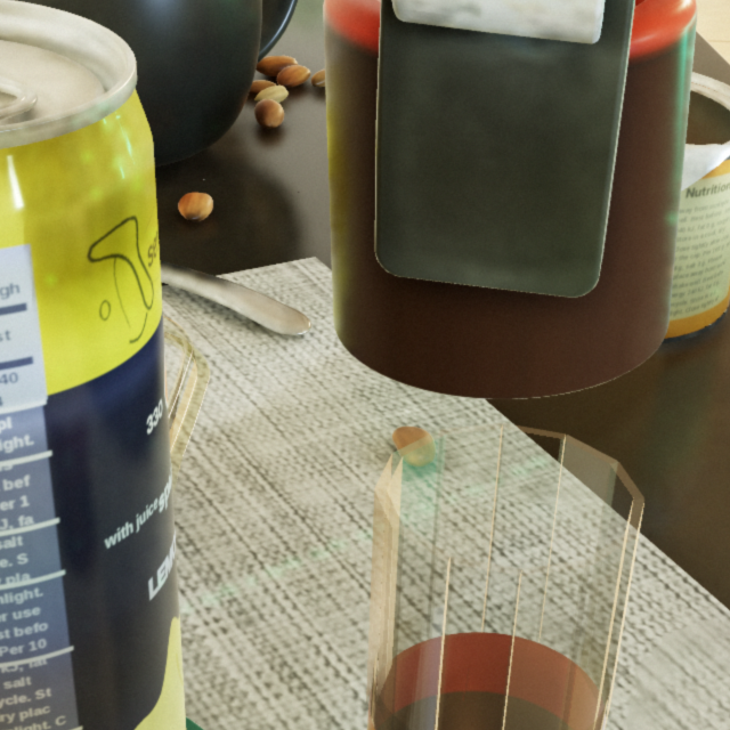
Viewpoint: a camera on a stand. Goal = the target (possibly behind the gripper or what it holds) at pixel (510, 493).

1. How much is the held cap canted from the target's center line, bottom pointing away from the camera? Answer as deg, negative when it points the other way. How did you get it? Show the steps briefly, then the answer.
Bottom at [501, 315]
10 mm back along its center line: [501, 236]
If it were straight, that would be at [508, 236]
The difference has a component of 0.5 px towards the camera
At about 3.73 px/mm, that's 0.5 / 3.73 = 0.1 mm
Its upper end leans asin(0.1 / 10) = 1° that way, so its bottom points away from the camera
Final answer: 1
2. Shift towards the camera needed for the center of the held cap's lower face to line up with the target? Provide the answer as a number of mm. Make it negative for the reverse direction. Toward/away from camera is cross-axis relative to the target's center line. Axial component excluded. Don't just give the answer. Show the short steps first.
Bottom at [501, 315], target at [510, 493]
Gap along the axis ≈ 21.7 mm
Pushed straight on, it lands at [487, 471]
Its miss has a component of 19.2 px away from the camera
Scale that way ≈ 4.45 px/mm
Offset = 19.2 / 4.45 = 4.3 mm
Final answer: 4.3
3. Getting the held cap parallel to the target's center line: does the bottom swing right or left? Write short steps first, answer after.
Bottom at [501, 315]
10 mm back along its center line: [501, 236]
If it were straight, that would be at [508, 236]
The difference has a component of 6.9 px left
At about 8.9 px/mm, that's 6.9 / 8.9 = 0.8 mm
Its upper end leans asin(0.8 / 10) = 5° that way, so its bottom points right
Final answer: left
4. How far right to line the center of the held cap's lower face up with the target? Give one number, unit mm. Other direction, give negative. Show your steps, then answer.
Bottom at [501, 315], target at [510, 493]
Gap along the axis ≈ 21.7 mm
Pushed straight on, it lands at [487, 471]
Its miss has a component of 25.3 px left
Scale that way ≈ 8.09 px/mm
Offset = 25.3 / 8.09 = 3.1 mm
Final answer: 3.1
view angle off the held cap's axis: 62°
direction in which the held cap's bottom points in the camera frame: [-0.01, 0.80, 0.60]
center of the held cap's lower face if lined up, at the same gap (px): [526, 336]
